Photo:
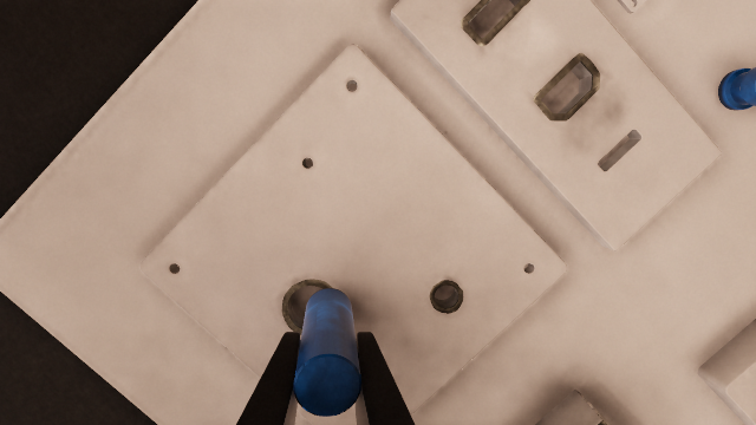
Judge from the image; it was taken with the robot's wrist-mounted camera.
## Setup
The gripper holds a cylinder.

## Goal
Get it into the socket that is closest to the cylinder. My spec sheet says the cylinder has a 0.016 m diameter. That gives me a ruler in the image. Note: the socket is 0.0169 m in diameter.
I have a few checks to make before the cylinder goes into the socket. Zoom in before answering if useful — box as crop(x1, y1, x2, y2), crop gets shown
crop(240, 210, 430, 400)
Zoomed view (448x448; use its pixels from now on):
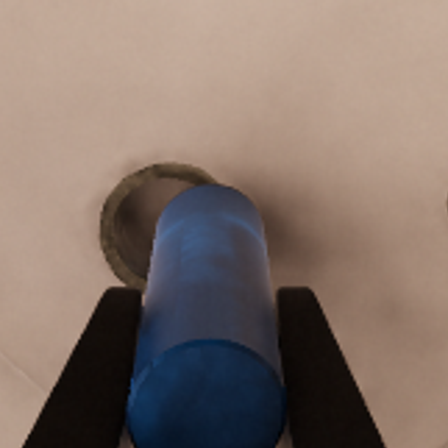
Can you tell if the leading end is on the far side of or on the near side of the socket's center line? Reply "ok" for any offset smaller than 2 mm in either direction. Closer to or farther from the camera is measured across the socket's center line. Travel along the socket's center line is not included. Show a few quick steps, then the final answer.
Leading end at [210, 234], socket at [167, 231]
Gap along the axis ≈ 5.4 mm
Pushed straight in, it lands at [213, 221]
Its miss has a component of 24.0 px to the near side
Scale that way ≈ 6.23 px/mm
Offset = 24.0 / 6.23 = 3.9 mm
Answer: Near side
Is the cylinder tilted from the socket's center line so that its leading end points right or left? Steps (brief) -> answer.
Leading end at [210, 234]
30 mm back along its center line: [208, 328]
If it were straight, that would be at [184, 327]
The difference has a component of 23.2 px right
At about 8.45 px/mm, that's 23.2 / 8.45 = 2.7 mm
Its rear end leans asin(2.7 / 30) = 5° that way, so its leading end points left
Answer: Left
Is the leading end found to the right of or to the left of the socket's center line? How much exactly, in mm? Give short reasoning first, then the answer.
Leading end at [210, 234], socket at [167, 231]
Gap along the axis ≈ 5.4 mm
Pushed straight in, it lands at [213, 221]
Its miss has a component of 40.4 px right
Scale that way ≈ 6.5 px/mm
Offset = 40.4 / 6.5 = 6.2 mm
Answer: Right, 6.2 mm
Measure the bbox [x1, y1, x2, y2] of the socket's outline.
[111, 178, 223, 284]
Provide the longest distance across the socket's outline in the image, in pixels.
112 px
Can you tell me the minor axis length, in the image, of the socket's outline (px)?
105 px
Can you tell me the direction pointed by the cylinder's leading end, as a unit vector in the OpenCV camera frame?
[-0.11, -0.14, 0.98]
